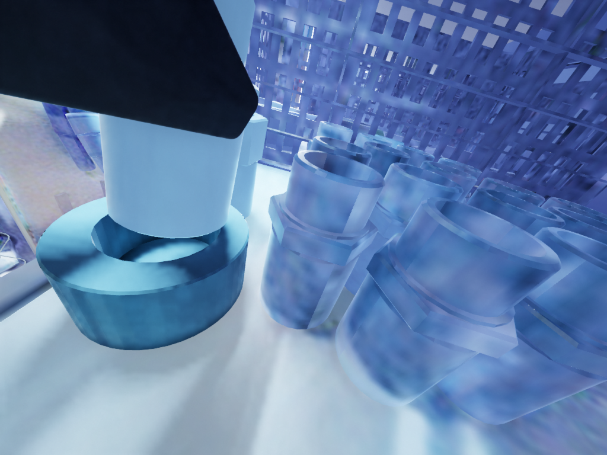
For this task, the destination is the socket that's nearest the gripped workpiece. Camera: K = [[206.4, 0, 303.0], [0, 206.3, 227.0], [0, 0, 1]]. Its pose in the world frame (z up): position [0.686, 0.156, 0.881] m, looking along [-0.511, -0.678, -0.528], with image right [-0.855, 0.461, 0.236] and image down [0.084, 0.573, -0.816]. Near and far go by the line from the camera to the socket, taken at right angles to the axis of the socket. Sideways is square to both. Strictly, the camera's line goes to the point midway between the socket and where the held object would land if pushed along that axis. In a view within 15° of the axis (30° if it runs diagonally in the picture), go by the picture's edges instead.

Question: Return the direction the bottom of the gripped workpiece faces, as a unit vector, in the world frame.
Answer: [0.13, 0.06, -0.99]
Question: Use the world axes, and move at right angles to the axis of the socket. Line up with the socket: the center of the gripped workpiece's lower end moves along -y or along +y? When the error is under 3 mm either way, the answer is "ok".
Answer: ok
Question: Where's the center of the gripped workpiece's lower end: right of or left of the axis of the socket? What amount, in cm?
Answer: right, 0.33 cm
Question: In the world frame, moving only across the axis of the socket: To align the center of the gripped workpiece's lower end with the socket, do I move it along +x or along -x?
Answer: +x
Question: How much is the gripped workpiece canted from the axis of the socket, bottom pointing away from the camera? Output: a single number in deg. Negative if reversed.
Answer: -3
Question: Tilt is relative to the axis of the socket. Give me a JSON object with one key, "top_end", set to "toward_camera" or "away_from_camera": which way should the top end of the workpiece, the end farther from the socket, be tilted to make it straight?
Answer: {"top_end": "toward_camera"}
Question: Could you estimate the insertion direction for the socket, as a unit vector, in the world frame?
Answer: [0.00, 0.00, -1.00]
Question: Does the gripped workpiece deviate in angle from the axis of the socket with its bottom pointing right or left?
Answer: left
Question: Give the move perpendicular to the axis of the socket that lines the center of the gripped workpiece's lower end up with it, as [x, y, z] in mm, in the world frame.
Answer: [3.4, -1.1, 0.0]
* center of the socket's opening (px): [164, 225]
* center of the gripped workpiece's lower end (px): [175, 212]
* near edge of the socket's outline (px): [167, 260]
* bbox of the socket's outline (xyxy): [91, 200, 221, 262]
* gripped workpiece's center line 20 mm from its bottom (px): [179, 147]
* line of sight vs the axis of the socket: 56°
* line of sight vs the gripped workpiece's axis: 62°
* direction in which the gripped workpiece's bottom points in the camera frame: [-0.32, 0.85, 0.42]
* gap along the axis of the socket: 0.55 cm
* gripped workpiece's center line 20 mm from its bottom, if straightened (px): [168, 147]
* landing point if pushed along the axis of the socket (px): [176, 226]
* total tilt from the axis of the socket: 8°
